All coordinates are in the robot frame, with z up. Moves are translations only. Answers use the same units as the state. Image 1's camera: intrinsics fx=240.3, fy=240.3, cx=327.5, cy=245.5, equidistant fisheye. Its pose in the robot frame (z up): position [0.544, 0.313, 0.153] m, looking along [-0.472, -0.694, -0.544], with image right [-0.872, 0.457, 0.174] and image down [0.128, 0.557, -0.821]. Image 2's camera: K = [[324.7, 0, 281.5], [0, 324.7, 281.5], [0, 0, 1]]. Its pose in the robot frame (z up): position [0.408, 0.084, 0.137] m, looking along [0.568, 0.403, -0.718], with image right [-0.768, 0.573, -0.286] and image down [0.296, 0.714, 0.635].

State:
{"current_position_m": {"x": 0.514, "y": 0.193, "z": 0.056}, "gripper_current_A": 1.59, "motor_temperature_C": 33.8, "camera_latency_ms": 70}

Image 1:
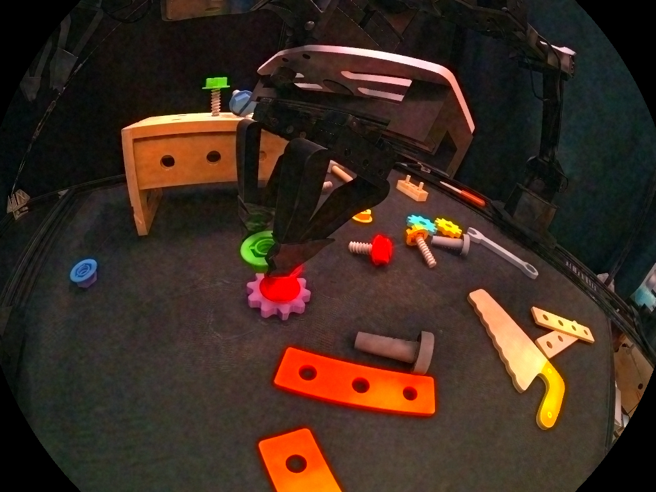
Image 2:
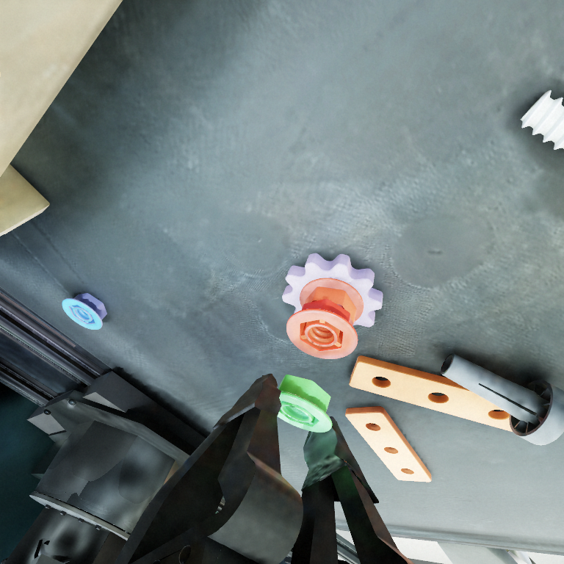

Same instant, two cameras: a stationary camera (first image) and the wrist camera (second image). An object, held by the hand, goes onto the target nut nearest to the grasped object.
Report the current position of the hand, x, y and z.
{"x": 0.514, "y": 0.193, "z": 0.056}

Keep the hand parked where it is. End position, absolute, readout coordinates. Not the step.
{"x": 0.514, "y": 0.193, "z": 0.056}

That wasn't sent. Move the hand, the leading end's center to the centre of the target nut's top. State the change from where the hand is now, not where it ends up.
{"x": -0.015, "y": -0.016, "z": -0.017}

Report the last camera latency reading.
70 ms
